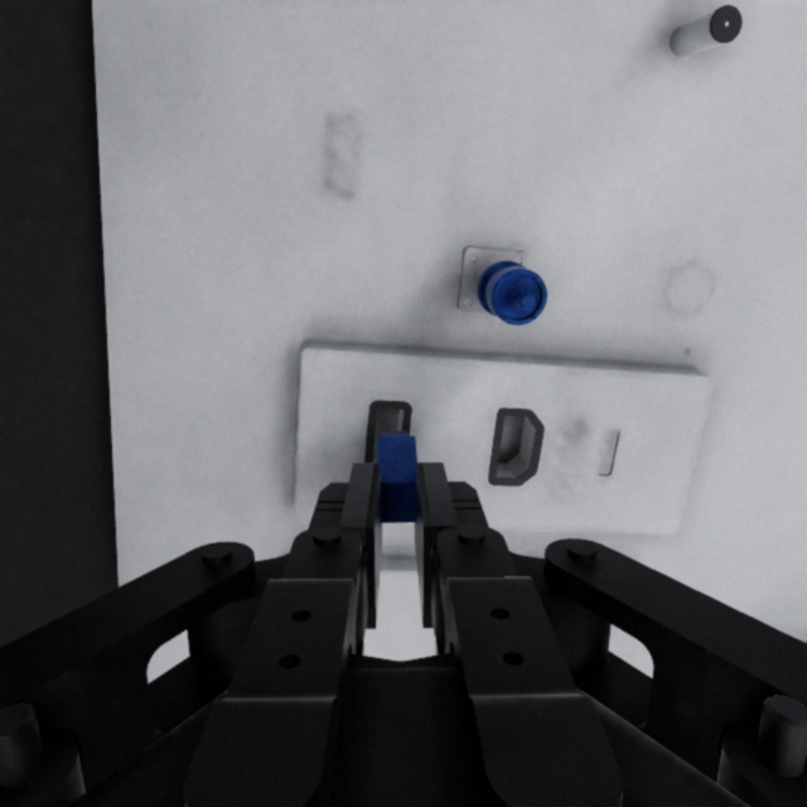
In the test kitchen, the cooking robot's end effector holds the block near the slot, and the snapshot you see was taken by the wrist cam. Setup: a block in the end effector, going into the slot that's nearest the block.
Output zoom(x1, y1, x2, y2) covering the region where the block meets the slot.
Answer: zoom(290, 350, 470, 530)
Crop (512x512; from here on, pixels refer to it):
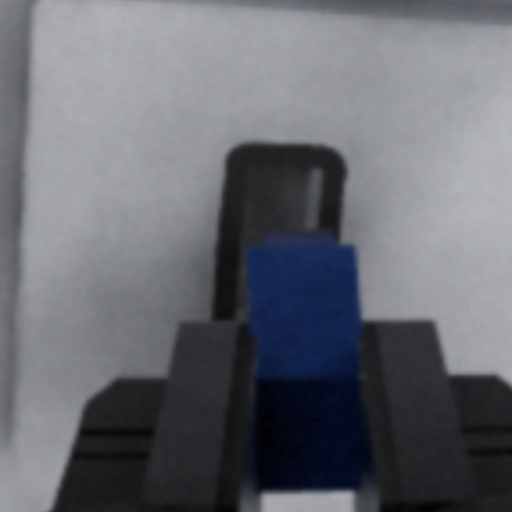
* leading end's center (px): [299, 320]
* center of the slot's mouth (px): [277, 262]
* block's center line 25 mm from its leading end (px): [307, 424]
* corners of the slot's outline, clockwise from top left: [246, 163], [324, 168], [307, 356], [231, 353]
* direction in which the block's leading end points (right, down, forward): [-0.04, -0.25, 0.97]
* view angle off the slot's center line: 21°
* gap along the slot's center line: 8.2 mm
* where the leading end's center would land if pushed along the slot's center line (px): [292, 288]
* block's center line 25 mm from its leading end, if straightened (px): [328, 440]
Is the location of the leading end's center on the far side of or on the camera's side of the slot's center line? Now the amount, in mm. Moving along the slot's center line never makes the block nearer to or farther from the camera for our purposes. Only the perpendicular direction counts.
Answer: far side, 3.0 mm
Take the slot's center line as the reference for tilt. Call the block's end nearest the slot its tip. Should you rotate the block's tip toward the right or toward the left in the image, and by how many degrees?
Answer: Toward the left, 3°
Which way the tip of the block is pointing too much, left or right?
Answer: It points too much to the right.
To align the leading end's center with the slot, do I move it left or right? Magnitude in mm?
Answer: left, 0.9 mm
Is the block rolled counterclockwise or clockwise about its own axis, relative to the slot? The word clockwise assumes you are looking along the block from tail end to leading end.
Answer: counterclockwise
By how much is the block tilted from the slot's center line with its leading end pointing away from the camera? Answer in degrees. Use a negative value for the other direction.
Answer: 4
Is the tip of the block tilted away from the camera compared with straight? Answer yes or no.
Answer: yes
